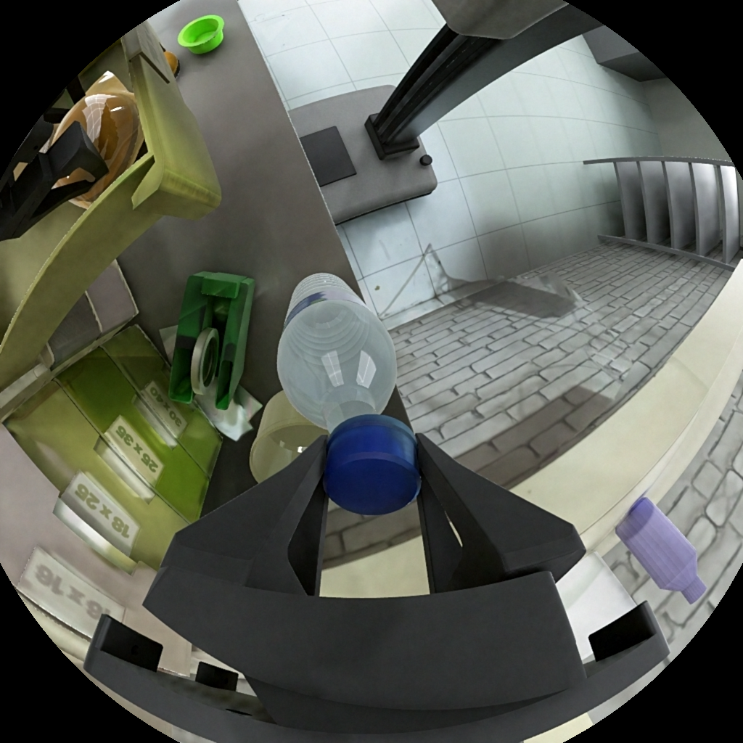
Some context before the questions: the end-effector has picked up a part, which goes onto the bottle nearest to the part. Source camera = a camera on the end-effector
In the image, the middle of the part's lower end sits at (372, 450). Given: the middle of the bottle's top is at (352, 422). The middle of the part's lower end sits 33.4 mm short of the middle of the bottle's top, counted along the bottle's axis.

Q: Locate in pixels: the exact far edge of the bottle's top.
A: (358, 442)
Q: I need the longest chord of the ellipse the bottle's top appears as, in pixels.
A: 52
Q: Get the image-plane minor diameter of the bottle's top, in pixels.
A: 41
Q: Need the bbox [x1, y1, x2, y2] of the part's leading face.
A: [327, 414, 417, 480]
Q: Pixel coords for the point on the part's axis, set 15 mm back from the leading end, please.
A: (372, 479)
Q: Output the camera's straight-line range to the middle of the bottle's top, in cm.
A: 14.4 cm
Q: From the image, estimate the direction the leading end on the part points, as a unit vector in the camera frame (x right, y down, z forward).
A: [0.01, -0.45, 0.89]
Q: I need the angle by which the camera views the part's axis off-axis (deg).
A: 42
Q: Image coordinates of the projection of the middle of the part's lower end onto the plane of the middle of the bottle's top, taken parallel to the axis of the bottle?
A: (357, 406)
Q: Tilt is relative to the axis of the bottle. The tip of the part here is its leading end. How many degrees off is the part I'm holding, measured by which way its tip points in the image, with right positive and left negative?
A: 13°
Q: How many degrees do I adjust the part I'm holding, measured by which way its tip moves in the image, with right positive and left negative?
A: -13°
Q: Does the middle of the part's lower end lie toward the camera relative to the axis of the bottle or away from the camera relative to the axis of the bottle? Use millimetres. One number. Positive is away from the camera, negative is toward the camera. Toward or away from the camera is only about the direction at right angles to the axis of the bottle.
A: -8.9
